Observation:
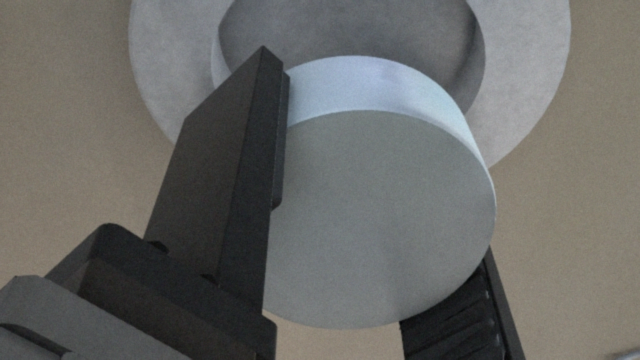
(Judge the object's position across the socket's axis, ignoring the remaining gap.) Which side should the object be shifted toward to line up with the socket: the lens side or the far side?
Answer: the lens side
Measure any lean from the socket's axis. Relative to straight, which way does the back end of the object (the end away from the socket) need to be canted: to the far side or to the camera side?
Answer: Far side
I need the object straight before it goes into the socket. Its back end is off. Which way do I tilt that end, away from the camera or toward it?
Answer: Away from the camera.
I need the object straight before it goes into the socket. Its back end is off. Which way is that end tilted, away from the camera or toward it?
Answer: Toward the camera.
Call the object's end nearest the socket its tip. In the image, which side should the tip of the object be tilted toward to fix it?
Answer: Right
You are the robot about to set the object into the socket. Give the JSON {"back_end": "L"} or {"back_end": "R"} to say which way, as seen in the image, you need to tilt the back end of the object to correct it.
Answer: {"back_end": "L"}
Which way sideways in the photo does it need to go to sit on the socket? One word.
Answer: right
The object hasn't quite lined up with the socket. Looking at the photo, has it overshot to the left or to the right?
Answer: It has overshot to the left.
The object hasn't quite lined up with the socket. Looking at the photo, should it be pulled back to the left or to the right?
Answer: It should be pulled back to the right.
